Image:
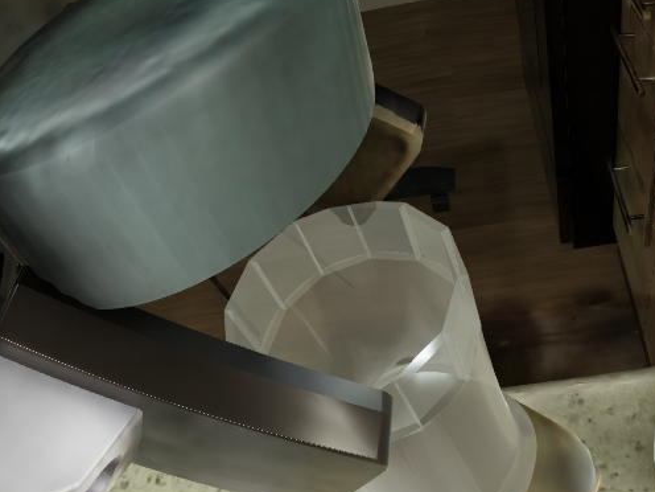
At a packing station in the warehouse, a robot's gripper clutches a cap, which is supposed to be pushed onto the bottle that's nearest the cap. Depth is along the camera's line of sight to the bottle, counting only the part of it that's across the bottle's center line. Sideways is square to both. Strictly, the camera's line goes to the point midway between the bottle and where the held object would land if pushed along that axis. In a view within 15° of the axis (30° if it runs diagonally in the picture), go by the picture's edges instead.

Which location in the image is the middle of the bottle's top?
(337, 293)
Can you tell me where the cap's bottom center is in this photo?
(186, 145)
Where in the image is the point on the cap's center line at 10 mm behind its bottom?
(147, 66)
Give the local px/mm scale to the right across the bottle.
7.4
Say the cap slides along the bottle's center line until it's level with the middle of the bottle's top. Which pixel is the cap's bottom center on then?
(287, 311)
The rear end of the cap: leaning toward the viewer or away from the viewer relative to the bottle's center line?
Toward
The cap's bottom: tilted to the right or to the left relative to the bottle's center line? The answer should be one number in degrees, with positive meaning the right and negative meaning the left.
-1.0
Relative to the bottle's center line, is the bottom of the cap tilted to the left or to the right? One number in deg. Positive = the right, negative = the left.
-1.0
